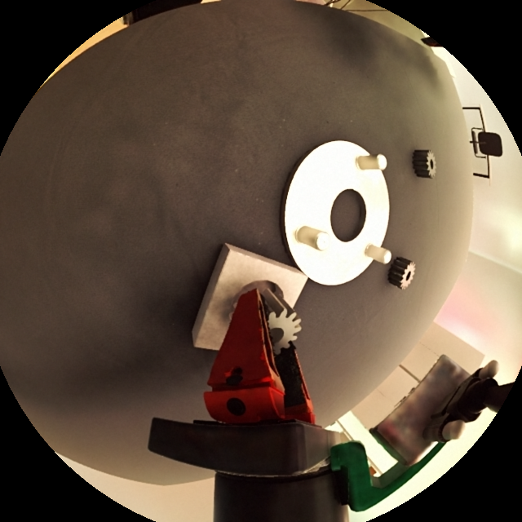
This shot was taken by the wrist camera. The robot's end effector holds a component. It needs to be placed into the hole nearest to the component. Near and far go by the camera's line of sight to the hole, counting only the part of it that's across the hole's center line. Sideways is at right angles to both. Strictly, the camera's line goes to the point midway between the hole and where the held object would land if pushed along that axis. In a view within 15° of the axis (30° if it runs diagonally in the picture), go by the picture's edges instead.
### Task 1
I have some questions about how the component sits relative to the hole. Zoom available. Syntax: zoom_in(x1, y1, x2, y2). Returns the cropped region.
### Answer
zoom_in(190, 260, 300, 370)
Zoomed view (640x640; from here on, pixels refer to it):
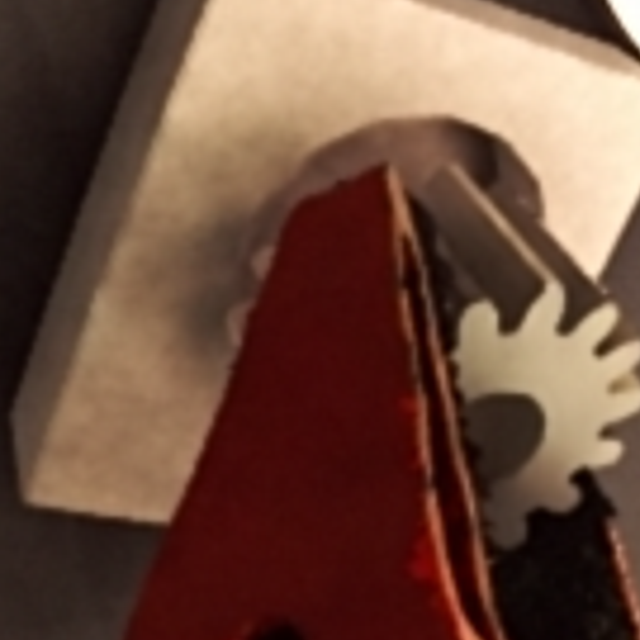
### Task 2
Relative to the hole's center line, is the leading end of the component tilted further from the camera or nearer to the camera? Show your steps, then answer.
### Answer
If it were straight, the component would be seen about 40° from end-on
It's seen about 44° from end-on
Its back end leans 44 - 40 = 4° further from the camera, so its leading end points nearer to the camera
So: Nearer
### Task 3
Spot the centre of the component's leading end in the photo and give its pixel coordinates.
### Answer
(391, 310)
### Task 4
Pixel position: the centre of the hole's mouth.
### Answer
(397, 267)
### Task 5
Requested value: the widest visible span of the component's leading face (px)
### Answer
338 px
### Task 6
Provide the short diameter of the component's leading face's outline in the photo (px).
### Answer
244 px
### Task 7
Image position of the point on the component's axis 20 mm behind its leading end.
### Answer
(459, 415)
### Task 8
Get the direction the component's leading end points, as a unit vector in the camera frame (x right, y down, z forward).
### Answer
[-0.39, -0.38, 0.84]
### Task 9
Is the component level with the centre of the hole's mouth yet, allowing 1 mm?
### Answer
No
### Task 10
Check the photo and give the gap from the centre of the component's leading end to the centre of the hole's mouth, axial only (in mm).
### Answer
7.1 mm
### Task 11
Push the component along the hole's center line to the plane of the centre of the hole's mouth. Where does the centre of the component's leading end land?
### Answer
(372, 280)
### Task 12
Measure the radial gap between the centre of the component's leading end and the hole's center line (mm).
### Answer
3.7 mm
